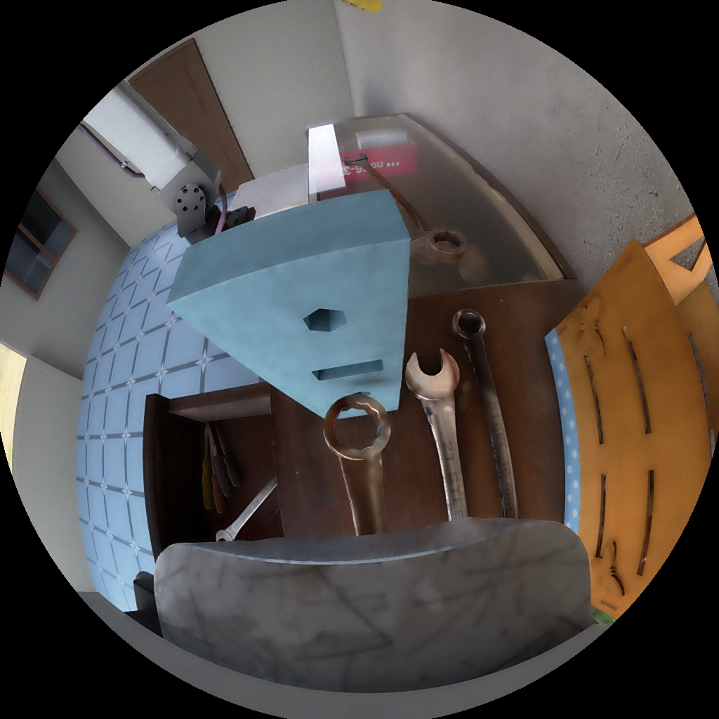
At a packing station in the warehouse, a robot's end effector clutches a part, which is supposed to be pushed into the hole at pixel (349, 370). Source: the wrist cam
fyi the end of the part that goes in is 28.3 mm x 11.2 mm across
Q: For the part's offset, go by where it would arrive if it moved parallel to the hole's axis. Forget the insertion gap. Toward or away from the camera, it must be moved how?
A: Toward the camera

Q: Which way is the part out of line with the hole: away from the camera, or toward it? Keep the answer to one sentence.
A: It is out of line away from the camera.
